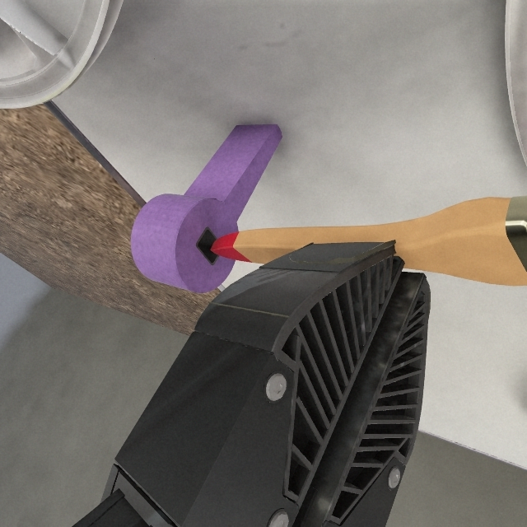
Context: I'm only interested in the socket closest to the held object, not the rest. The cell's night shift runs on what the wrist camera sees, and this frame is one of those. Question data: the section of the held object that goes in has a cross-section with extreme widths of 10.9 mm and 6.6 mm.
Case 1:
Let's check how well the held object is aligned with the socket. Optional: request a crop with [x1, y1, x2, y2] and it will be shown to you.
[170, 170, 300, 300]
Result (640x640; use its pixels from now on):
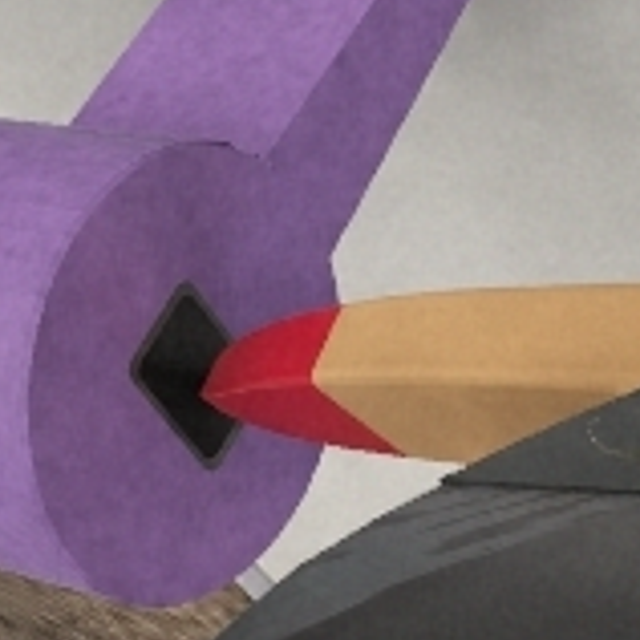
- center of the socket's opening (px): (199, 378)
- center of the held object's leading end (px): (222, 383)
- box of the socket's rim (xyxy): [134, 288, 259, 465]
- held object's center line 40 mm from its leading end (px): (582, 380)
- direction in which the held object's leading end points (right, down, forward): [-0.66, -0.02, 0.75]
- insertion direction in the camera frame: [-0.82, -0.17, 0.54]
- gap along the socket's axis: 2.5 mm
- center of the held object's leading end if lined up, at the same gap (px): (223, 382)

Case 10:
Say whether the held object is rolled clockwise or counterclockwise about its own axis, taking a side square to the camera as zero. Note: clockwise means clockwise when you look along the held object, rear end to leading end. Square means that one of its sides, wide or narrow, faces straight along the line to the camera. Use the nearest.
clockwise

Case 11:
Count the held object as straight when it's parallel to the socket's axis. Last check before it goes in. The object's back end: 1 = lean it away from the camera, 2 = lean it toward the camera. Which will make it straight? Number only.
1

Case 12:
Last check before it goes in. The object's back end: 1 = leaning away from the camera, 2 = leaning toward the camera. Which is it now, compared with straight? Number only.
2

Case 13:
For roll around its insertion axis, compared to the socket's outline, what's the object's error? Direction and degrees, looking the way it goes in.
Counterclockwise 6°

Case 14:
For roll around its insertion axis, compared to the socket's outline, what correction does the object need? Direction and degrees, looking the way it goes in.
Clockwise 6°

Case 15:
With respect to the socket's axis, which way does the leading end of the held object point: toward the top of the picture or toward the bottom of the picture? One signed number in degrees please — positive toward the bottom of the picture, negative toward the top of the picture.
6
